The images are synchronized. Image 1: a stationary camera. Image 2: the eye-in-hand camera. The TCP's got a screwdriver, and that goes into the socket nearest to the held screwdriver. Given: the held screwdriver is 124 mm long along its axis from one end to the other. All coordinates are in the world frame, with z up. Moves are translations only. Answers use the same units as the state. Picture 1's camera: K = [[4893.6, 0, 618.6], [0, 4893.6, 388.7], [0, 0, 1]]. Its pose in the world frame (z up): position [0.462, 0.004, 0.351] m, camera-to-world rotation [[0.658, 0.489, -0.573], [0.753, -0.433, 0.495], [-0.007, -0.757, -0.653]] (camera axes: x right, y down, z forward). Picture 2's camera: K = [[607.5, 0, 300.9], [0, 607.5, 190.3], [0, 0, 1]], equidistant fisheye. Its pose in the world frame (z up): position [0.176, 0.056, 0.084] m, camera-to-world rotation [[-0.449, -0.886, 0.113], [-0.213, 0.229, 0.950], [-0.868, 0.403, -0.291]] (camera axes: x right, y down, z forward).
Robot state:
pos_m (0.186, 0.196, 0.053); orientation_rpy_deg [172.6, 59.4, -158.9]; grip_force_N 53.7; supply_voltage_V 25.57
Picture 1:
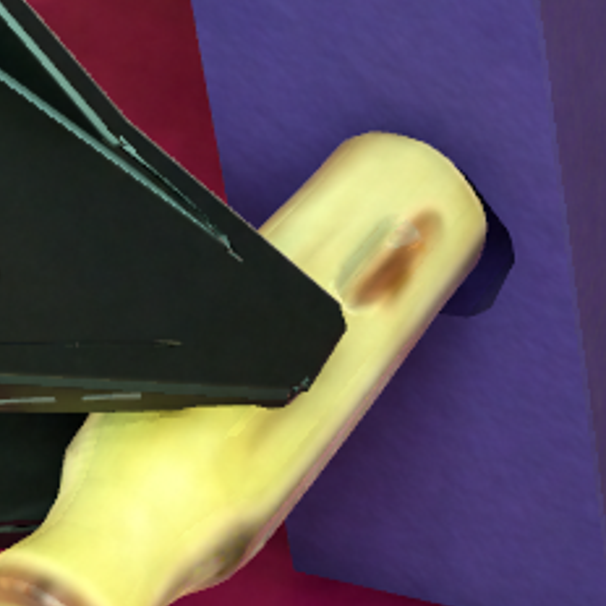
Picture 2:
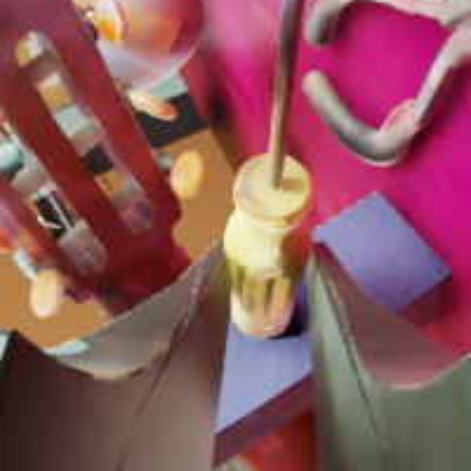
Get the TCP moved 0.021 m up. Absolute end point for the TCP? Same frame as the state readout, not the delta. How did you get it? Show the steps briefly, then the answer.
Now at (0.186, 0.196, 0.053)
Move by (0.000, 0.000, 0.021)
x: 0.186 + 0.000 = 0.186
y: 0.196 + 0.000 = 0.196
z: 0.053 + 0.021 = 0.074
=> (0.186, 0.196, 0.074)
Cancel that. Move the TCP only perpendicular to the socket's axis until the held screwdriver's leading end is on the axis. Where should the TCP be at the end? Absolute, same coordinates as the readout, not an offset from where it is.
(0.185, 0.196, 0.047)
